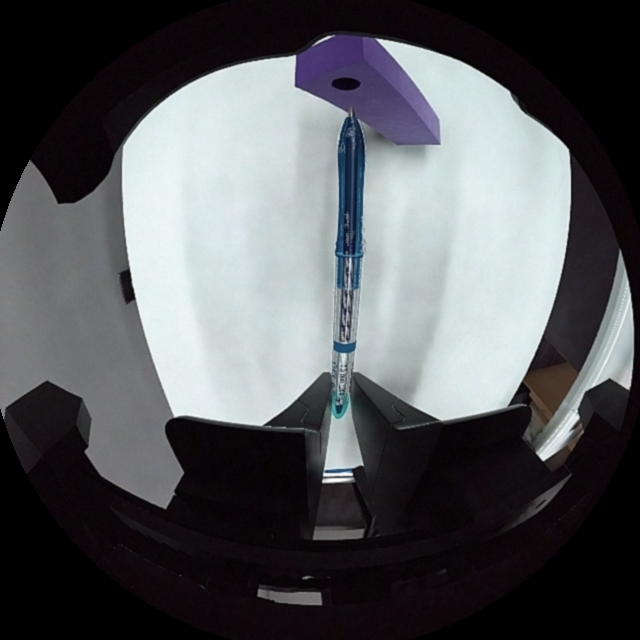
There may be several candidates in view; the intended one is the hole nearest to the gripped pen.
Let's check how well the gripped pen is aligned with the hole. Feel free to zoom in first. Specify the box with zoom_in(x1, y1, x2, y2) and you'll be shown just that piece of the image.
zoom_in(270, 0, 440, 170)
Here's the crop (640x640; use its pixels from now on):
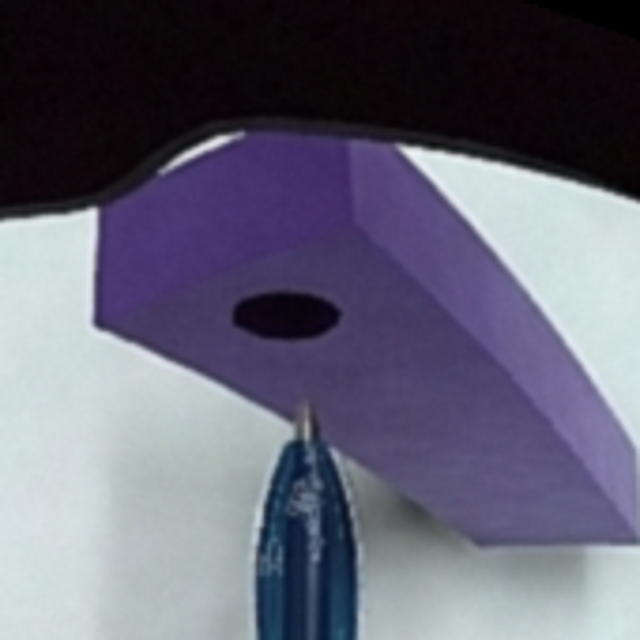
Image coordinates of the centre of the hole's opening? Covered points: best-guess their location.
x=287, y=317
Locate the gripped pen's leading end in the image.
x=305, y=398
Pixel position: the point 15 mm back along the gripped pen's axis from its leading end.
x=306, y=536
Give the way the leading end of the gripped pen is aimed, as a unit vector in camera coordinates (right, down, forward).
[0.00, -0.89, -0.45]
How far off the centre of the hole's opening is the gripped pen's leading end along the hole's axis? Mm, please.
12.9 mm
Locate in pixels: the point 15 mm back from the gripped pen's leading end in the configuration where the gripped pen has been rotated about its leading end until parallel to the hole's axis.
x=306, y=535
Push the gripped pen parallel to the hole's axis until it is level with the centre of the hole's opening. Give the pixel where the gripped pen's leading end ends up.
x=303, y=296
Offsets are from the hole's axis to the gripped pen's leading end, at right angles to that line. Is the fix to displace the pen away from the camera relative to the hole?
Yes
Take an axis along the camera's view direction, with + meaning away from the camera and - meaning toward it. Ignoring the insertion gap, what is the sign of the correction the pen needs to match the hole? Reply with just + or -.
+
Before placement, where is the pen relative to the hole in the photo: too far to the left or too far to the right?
It's too far to the right.
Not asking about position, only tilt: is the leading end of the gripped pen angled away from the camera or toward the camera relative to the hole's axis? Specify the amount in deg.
Toward, 1 deg
